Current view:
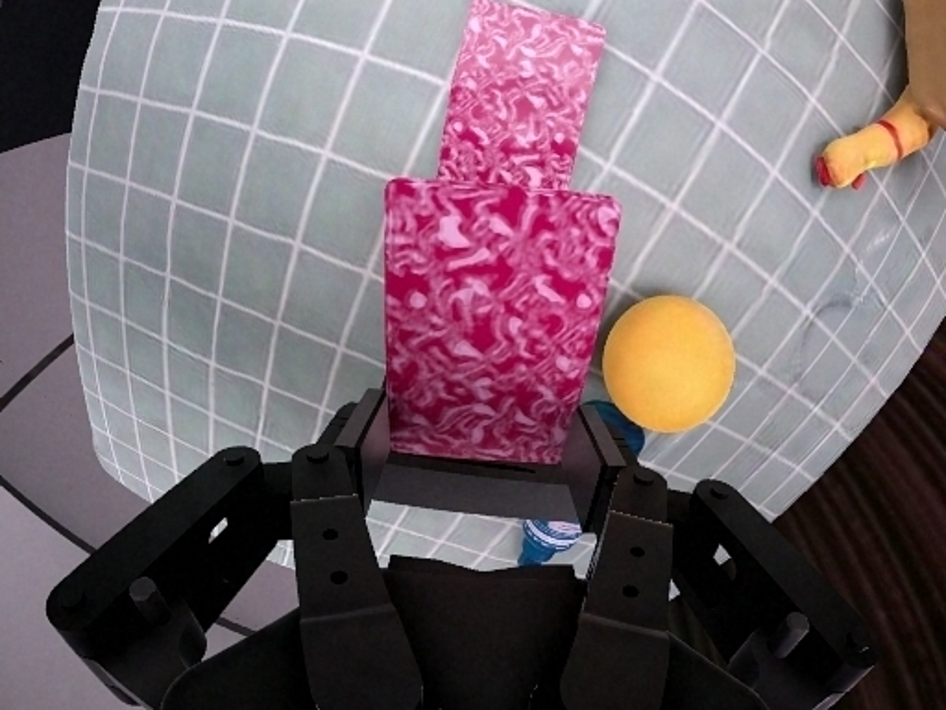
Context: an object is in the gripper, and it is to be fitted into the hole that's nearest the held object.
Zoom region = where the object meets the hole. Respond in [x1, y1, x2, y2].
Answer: [160, 20, 740, 600]
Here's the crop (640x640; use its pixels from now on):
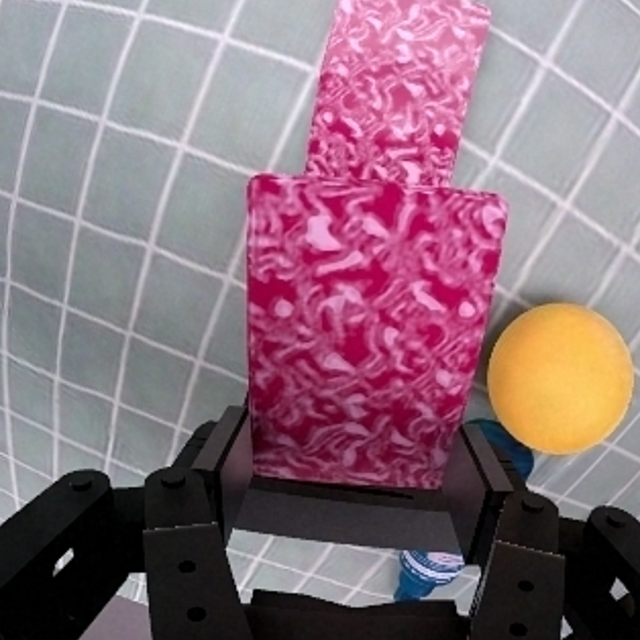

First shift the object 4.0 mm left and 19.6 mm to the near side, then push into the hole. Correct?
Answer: No. That move goes the wrong way. Swing the object's tail end 4.8° right, pivoting on its leading end. Move the object 4.0 mm left and 19.6 mm to the far side. Then guide it straight in.
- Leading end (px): (347, 484)
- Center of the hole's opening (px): (334, 486)
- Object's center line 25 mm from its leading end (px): (355, 419)
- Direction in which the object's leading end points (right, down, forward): [-0.08, 0.85, 0.53]
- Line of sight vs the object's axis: 44.1°
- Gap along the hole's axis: 23.0 mm
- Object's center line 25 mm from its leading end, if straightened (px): (363, 420)
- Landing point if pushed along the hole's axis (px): (336, 529)
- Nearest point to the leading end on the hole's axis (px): (344, 440)
